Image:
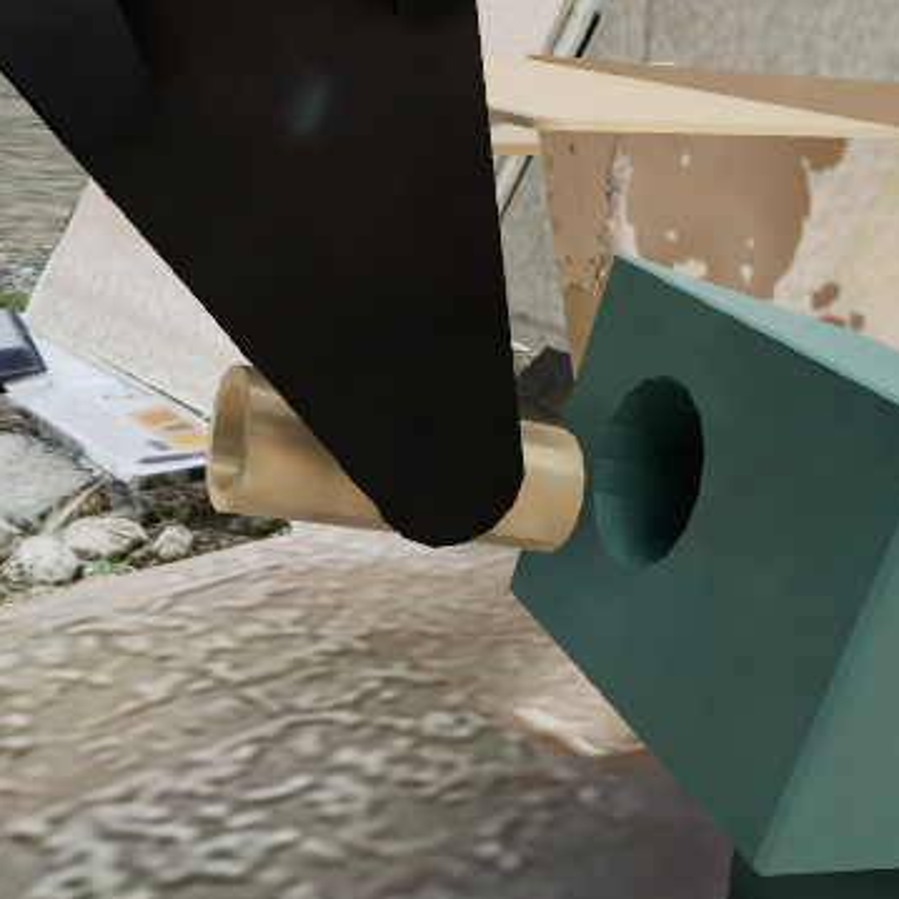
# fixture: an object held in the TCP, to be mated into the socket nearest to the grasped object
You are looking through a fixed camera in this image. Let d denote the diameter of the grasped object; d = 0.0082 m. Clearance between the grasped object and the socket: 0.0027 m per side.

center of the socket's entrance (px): (645, 472)
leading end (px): (551, 490)
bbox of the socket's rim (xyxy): [593, 376, 704, 569]
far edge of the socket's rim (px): (596, 464)
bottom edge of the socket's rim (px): (628, 569)
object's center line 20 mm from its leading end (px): (240, 440)
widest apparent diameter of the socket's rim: 194 px
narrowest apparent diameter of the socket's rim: 105 px
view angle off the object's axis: 60.9°
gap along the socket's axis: 7.5 mm
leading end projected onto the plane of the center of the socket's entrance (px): (644, 507)
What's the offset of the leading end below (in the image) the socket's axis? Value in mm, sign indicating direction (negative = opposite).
2.4
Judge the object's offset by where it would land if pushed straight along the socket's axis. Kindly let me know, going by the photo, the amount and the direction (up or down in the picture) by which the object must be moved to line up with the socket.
Up, 2.4 mm
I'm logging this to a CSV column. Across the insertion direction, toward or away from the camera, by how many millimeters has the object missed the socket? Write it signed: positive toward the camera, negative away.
0.6
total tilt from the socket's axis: 1.2°
